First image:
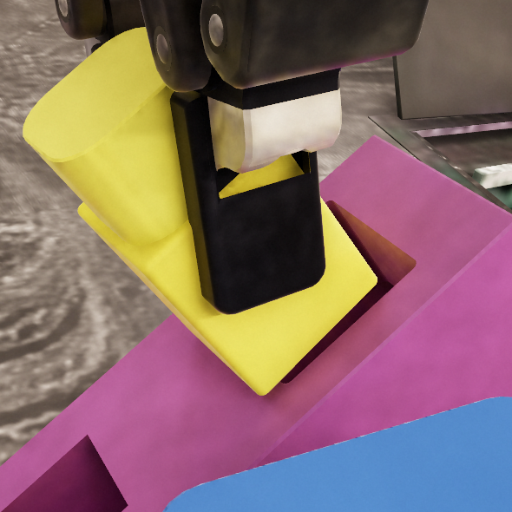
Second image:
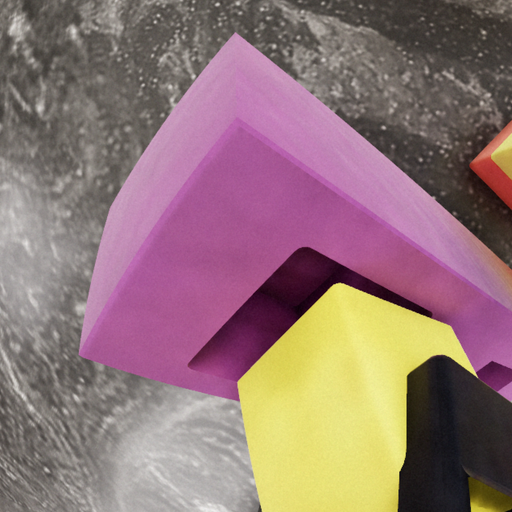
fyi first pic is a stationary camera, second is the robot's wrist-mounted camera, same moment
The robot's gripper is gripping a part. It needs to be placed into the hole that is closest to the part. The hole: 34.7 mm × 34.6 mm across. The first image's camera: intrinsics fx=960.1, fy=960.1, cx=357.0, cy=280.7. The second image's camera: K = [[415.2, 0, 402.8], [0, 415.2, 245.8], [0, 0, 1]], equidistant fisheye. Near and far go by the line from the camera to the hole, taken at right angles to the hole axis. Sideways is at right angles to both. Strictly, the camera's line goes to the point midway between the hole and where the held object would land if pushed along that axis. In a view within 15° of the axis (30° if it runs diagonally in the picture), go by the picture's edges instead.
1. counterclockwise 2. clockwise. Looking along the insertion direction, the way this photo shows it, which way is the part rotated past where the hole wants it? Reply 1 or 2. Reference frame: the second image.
1

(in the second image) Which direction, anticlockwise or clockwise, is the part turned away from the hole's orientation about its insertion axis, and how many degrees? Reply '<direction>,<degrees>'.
anticlockwise,4

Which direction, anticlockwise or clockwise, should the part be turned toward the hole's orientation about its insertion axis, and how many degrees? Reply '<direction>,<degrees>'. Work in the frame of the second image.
clockwise,4

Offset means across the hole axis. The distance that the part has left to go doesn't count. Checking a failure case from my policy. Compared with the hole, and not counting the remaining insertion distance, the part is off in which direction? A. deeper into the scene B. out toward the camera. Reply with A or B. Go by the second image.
A

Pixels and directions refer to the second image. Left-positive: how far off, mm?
-5.2 mm

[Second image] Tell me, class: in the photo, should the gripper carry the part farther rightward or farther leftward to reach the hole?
It should carry it farther leftward.

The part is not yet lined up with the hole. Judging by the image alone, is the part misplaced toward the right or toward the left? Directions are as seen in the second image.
Toward the right
